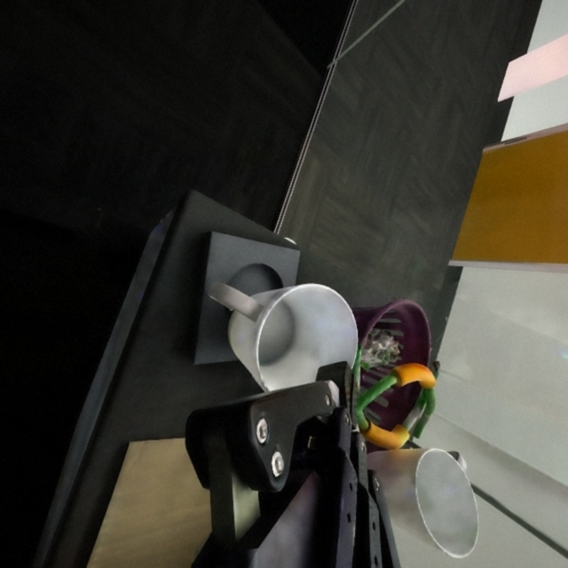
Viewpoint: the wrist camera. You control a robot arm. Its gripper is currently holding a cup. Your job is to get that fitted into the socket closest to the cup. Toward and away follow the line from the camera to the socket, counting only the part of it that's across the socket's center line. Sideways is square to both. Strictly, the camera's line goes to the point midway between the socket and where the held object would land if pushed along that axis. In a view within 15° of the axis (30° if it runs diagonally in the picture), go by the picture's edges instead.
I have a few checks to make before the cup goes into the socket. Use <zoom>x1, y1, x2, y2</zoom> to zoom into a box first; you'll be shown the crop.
<zoom>180, 220, 360, 400</zoom>
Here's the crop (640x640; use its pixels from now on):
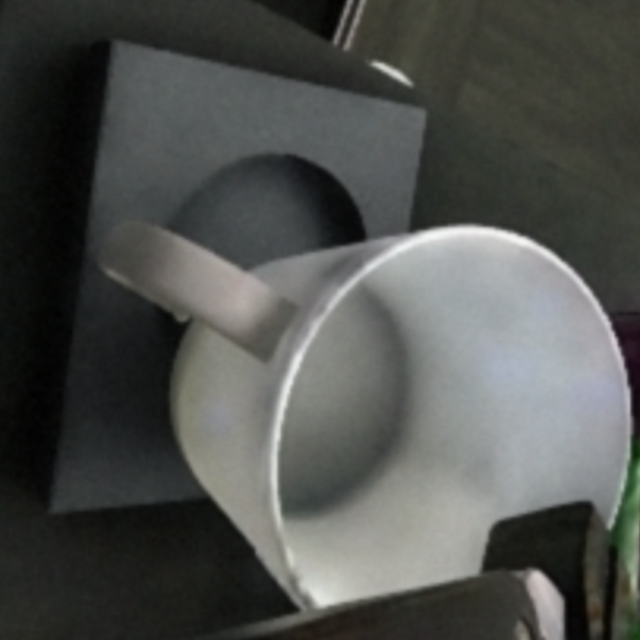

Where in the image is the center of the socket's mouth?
(268, 272)

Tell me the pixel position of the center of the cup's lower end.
(291, 384)

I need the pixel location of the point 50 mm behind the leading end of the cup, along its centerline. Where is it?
(383, 414)

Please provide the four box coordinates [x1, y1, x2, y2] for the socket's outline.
[152, 153, 368, 388]

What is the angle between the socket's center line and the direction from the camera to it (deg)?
29°

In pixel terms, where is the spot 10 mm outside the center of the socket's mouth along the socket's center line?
(285, 279)

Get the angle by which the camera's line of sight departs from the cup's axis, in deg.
23°

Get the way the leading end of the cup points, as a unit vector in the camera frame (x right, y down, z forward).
[-0.46, 0.05, 0.89]

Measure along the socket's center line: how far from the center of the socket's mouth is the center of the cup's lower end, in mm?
22.5 mm

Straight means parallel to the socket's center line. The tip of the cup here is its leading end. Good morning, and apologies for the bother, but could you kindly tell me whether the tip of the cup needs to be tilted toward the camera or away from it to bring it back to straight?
Toward

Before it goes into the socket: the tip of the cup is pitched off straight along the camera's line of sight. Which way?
Away from the lens

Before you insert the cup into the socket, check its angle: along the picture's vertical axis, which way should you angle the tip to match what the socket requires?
Up

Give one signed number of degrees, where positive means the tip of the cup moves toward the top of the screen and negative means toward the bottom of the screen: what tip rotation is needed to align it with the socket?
7

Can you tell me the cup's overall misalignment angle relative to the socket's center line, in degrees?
12°
